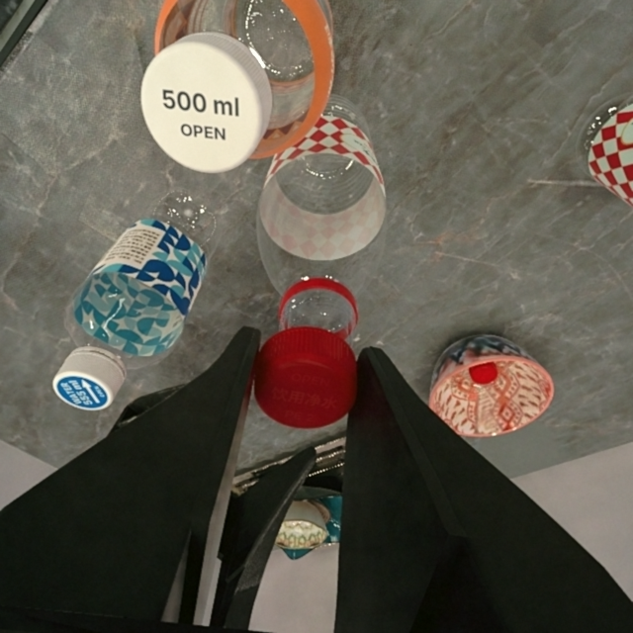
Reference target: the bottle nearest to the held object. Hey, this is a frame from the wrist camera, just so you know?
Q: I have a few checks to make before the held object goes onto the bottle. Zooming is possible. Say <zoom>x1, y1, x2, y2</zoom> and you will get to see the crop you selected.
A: <zoom>200, 240, 420, 460</zoom>
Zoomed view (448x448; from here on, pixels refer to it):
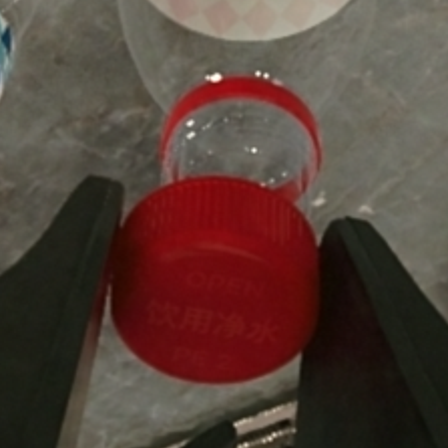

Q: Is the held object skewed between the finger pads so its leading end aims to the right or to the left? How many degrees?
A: 0°

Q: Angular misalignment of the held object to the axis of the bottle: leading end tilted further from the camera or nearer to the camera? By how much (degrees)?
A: 4° further

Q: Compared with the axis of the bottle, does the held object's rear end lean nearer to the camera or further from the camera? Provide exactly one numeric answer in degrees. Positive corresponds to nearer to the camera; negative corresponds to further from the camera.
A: 4

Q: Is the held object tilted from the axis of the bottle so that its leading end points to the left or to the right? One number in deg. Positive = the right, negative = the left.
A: -1

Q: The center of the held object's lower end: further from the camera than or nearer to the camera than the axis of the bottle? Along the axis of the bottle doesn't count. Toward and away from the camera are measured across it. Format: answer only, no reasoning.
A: Nearer

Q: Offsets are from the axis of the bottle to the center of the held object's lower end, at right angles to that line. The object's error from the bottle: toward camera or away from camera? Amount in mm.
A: Toward camera, 8 mm.
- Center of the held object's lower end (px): [217, 256]
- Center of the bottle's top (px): [238, 205]
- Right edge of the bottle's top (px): [312, 209]
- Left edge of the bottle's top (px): [164, 201]
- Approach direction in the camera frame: [0.03, -0.63, 0.78]
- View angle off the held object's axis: 42°
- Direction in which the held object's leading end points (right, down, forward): [0.02, -0.58, 0.82]
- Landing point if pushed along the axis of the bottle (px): [222, 169]
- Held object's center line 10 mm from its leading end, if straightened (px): [213, 310]
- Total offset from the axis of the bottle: 8 mm
